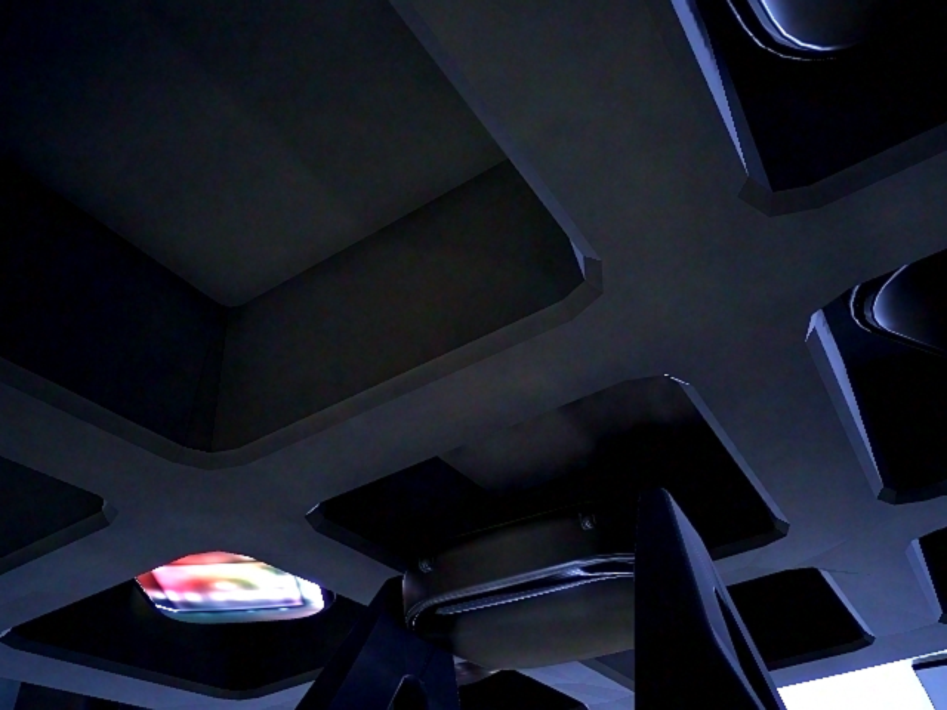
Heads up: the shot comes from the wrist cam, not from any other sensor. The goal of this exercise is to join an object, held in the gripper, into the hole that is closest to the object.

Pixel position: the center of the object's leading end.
x=552, y=556
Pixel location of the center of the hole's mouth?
x=566, y=527
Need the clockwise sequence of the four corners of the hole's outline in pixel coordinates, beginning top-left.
x=290, y=515, x=673, y=363, x=798, y=537, x=503, y=622
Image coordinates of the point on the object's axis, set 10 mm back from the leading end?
x=562, y=616
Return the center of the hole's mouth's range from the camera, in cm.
13.2 cm
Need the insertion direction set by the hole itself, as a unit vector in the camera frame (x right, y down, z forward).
[-0.08, -0.78, 0.62]
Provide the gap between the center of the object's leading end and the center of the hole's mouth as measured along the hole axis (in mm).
3.2 mm
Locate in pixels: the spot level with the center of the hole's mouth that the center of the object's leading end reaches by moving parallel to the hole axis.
x=549, y=539
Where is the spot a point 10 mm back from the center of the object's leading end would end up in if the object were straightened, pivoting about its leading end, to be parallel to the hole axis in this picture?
x=560, y=615
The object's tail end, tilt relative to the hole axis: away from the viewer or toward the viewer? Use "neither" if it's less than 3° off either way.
Away
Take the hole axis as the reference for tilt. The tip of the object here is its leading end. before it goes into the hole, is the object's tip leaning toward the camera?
yes
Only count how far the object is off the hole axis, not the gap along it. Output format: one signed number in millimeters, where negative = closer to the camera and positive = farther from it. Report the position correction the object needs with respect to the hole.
-3.6
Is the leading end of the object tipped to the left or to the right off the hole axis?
Left
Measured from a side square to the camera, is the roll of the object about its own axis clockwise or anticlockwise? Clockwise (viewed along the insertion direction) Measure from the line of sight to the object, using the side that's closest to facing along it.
Anticlockwise
